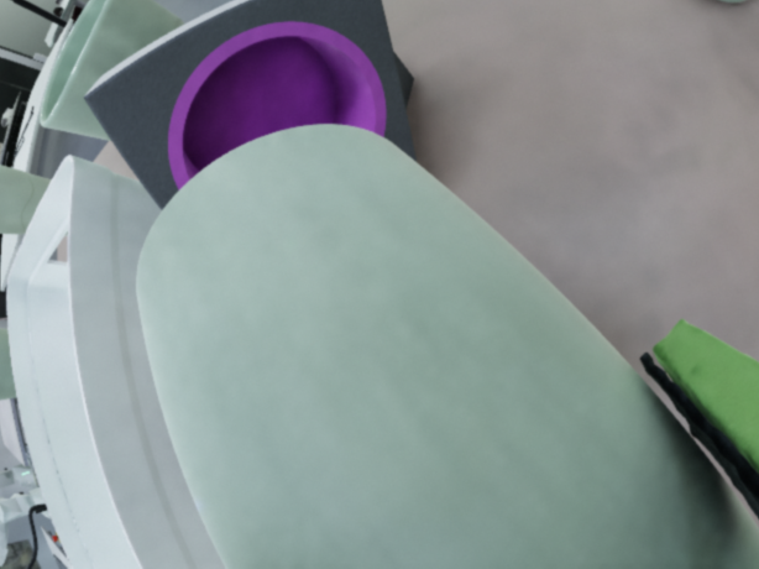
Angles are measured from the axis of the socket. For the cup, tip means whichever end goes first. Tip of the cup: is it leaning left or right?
Left.

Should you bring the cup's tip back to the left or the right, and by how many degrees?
The right, 3°

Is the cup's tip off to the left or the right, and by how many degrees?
The left, 3°

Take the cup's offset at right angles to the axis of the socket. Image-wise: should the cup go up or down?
Up

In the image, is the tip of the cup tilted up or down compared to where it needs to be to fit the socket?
up

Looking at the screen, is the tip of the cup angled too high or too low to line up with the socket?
Too high

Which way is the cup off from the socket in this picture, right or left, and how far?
Left, 20 mm
